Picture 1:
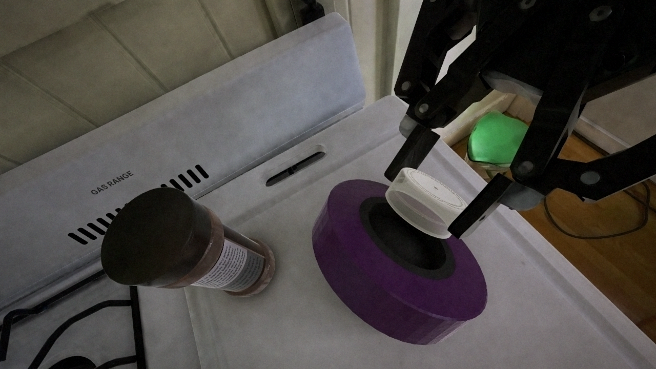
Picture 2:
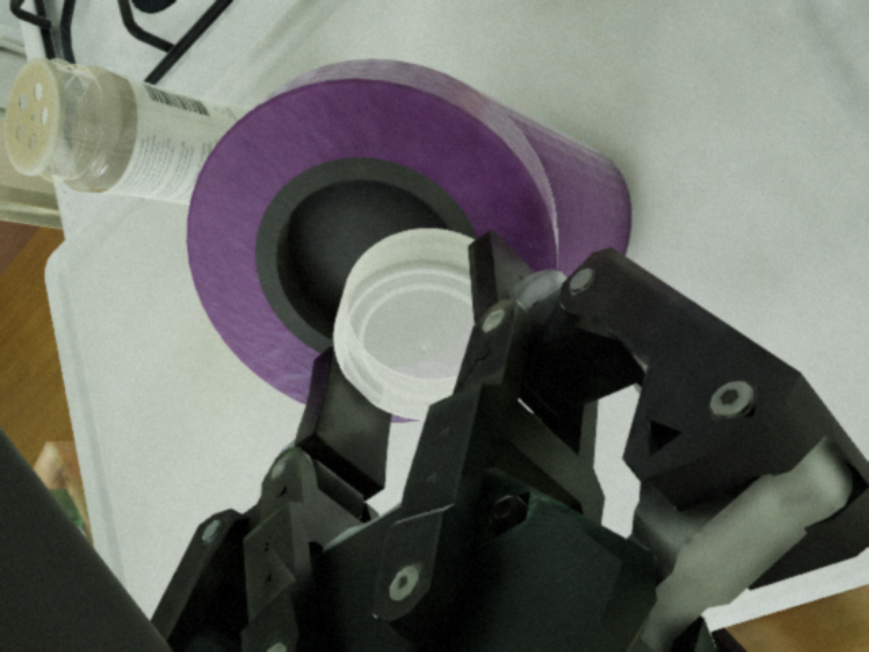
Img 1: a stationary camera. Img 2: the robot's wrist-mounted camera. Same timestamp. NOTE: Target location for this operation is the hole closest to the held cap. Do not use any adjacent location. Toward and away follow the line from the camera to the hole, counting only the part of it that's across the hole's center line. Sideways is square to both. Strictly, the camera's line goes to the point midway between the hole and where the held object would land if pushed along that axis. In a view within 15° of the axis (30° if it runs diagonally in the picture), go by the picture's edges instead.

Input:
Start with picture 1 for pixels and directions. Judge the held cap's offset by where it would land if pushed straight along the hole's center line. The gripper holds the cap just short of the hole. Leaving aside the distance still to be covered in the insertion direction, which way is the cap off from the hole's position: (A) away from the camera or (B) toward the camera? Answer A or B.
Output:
A
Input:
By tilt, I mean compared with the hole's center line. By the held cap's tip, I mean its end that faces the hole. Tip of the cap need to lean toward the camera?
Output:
No
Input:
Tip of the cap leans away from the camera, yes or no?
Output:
No
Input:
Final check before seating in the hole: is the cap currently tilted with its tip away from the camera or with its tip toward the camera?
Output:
It is tilted with its tip 4° toward the camera.
